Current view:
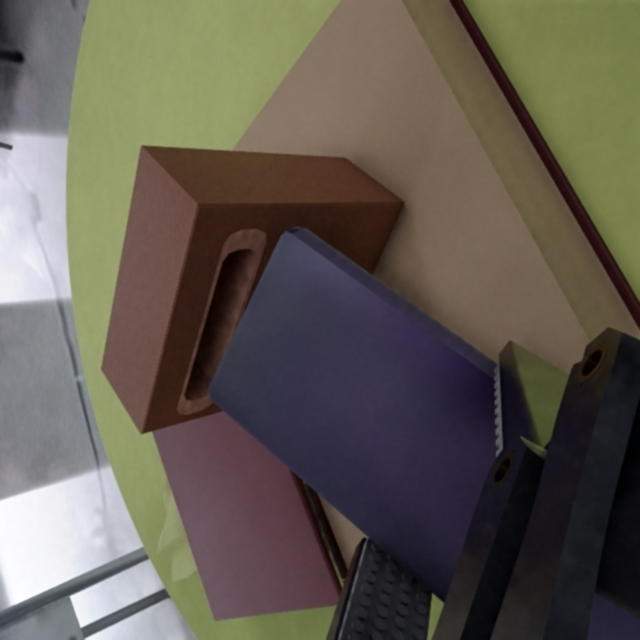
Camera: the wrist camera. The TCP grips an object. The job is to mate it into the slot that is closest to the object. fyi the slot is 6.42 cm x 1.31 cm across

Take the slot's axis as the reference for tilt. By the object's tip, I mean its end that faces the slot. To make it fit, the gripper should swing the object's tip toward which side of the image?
Right
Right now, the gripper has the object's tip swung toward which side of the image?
Left
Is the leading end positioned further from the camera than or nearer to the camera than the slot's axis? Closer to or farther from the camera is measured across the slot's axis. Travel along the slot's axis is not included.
Nearer
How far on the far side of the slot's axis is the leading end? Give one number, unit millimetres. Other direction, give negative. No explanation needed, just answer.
-17
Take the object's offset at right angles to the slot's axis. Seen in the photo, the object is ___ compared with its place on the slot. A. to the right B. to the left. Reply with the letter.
A
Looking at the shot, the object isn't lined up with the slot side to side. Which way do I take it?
Left
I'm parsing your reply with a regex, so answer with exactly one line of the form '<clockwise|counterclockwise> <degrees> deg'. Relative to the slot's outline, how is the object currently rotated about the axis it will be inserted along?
clockwise 8 deg
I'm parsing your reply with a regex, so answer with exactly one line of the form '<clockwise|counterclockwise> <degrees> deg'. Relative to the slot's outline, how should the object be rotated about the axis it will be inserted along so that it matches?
counterclockwise 8 deg
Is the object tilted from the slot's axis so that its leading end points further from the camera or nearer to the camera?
Nearer
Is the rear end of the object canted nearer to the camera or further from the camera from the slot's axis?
Further
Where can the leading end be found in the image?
[248, 312]
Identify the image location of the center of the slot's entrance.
[218, 330]
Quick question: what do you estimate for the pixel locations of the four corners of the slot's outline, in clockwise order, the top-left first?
[225, 250], [260, 248], [213, 395], [181, 403]
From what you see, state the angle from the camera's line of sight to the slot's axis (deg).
52 degrees
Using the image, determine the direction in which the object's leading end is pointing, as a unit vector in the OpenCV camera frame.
[-0.76, -0.58, 0.29]
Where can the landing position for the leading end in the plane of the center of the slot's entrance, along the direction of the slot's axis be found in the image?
[222, 283]
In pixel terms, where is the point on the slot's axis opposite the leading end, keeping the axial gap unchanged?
[242, 359]
